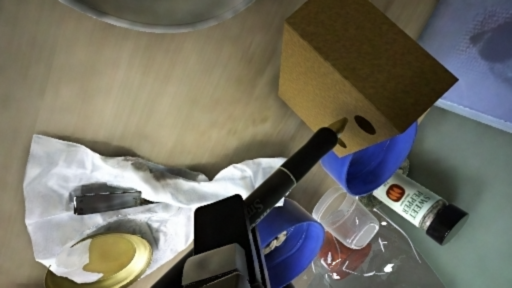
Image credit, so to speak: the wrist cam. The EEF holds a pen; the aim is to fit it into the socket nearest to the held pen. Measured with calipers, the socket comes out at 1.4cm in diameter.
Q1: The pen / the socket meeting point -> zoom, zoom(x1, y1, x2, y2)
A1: zoom(270, 60, 400, 190)
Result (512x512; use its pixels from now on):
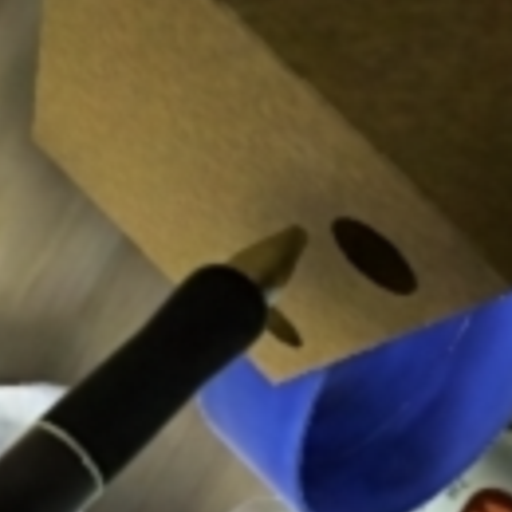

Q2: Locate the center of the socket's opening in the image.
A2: (373, 256)

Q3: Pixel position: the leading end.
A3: (300, 232)

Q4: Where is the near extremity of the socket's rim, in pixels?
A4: (390, 242)

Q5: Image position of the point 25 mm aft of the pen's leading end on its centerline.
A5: (181, 347)

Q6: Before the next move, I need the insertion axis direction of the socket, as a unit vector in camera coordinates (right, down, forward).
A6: [0.74, -0.67, 0.06]

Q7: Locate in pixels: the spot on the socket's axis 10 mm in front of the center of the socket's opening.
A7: (319, 306)

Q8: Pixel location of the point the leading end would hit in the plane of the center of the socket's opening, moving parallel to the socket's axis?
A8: (328, 206)

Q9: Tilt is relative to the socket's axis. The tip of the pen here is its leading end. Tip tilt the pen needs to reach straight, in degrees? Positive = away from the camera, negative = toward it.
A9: -16.3°

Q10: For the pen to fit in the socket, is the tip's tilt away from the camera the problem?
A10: Yes

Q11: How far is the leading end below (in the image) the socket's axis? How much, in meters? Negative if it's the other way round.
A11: -0.0088

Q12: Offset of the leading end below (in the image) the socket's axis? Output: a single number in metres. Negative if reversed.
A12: -0.0088
